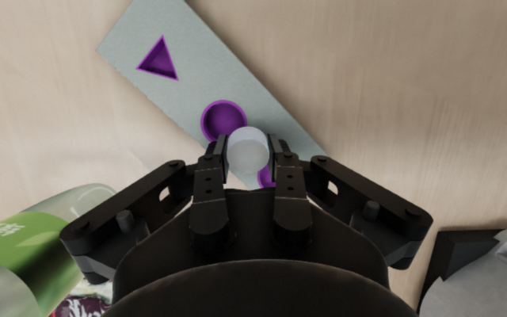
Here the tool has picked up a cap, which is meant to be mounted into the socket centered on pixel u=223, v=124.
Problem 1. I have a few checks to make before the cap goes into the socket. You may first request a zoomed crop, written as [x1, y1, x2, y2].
[180, 70, 320, 210]
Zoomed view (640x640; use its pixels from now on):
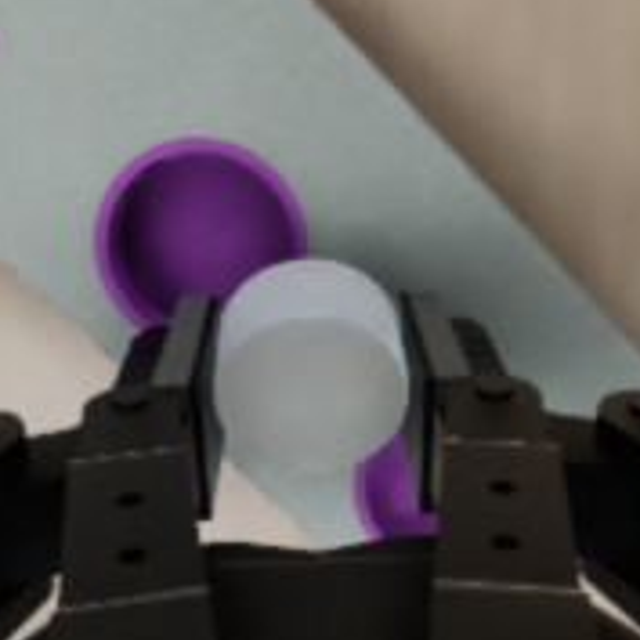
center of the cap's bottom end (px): (309, 341)
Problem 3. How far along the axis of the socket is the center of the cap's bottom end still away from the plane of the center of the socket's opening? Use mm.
Can't tell exactly from nearly end-on: about 6 to 23 mm. A look from the side would help.
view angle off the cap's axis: 31°
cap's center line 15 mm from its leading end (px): (311, 390)
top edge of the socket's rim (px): (197, 150)
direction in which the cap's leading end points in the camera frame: [-0.04, -0.57, 0.82]
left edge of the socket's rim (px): (107, 248)
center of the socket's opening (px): (201, 247)
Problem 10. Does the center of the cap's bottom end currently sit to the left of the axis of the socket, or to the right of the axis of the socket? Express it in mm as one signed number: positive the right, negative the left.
18.6
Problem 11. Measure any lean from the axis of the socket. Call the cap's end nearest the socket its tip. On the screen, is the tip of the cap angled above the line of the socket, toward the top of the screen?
Yes
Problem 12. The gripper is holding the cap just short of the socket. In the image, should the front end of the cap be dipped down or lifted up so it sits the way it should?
down
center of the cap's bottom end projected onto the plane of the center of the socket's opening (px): (309, 331)
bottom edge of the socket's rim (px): (204, 339)
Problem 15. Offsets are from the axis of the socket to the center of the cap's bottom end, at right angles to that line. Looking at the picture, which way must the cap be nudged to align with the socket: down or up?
Up
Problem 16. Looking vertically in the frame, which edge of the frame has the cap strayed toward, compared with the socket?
The bottom edge
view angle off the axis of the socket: 8°
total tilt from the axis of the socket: 19°
